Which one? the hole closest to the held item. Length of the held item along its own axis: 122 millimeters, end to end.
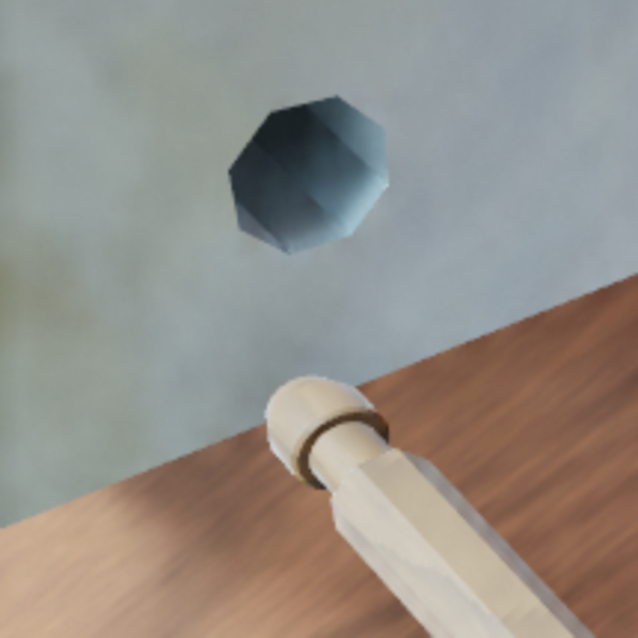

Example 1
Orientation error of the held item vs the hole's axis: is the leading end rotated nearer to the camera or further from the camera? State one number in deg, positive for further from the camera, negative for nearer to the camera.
6

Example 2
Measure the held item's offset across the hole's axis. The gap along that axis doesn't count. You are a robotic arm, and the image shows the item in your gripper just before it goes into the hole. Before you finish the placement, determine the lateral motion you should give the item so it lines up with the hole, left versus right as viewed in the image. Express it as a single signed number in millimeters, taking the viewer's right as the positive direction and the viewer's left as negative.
+13.8 mm

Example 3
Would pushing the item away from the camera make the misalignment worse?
No

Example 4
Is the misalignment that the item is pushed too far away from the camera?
No

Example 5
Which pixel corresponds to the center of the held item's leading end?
(301, 404)

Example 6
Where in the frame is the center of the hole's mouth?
(313, 178)

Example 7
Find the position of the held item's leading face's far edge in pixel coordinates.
(327, 426)

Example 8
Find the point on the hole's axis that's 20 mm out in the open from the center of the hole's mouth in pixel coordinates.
(466, 327)

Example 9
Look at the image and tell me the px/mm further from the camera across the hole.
9.7

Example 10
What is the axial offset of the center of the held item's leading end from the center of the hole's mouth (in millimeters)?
17.1 mm

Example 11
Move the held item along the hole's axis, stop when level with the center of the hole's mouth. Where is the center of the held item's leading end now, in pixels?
(169, 269)

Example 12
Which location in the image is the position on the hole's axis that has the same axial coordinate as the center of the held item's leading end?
(443, 305)

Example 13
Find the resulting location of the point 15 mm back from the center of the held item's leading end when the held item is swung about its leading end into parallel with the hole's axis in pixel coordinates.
(423, 529)
